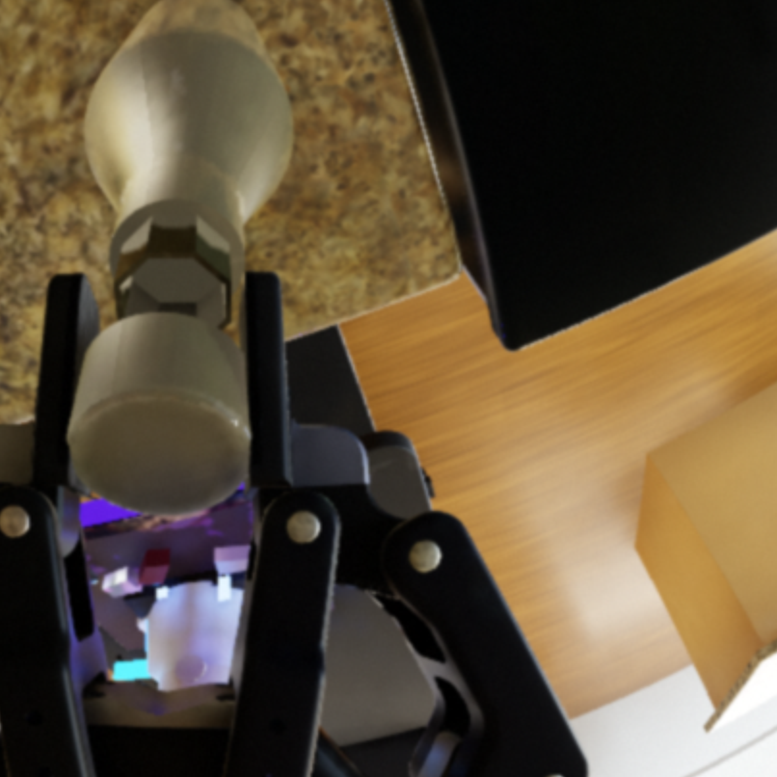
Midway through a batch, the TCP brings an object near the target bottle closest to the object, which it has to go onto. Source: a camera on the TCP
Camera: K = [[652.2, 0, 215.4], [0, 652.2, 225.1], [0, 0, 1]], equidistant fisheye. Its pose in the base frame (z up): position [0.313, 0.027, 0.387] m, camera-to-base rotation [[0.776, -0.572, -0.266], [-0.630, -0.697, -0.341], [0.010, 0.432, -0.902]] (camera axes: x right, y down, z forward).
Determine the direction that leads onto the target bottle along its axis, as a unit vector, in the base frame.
[0.00, 0.00, -1.00]
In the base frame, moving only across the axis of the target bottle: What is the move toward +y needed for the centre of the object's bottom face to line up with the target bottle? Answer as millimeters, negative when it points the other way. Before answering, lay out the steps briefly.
Move to the right ≈ 0.1 mm, along [0.70, -0.71, 0.00]
Move away from the viewer ≈ -5.1 mm, along [-0.71, -0.70, 0.00]
y: 0.1 × -0.71 + -5.1 × -0.7 = 3.5 mm
Answer: 3.5
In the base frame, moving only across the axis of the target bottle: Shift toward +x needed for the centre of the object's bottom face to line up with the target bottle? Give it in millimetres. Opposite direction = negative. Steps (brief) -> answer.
Move to the right ≈ 0.1 mm, along [0.70, -0.71, 0.00]
Move away from the viewer ≈ -5.1 mm, along [-0.71, -0.70, 0.00]
x: 0.1 × 0.7 + -5.1 × -0.71 = 3.7 mm
Answer: 3.7
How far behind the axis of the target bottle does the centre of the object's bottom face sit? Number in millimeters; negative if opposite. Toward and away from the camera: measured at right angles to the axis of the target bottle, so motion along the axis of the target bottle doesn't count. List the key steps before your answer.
Leading end at (165, 382), target bottle at (172, 303)
Gap along the axis ≈ 19.0 mm
Pushed straight on, it lands at (170, 323)
Its miss has a component of 20.8 px away from the viewer
Scale that way ≈ 4.09 px/mm
Offset = 20.8 / 4.09 = 5.1 mm
Answer: 5.1
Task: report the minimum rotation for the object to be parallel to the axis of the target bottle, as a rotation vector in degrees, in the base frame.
[0, 0, 0]
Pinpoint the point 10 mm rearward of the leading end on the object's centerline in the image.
(162, 419)
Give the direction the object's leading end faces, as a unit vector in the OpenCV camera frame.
[-0.01, -0.43, 0.90]
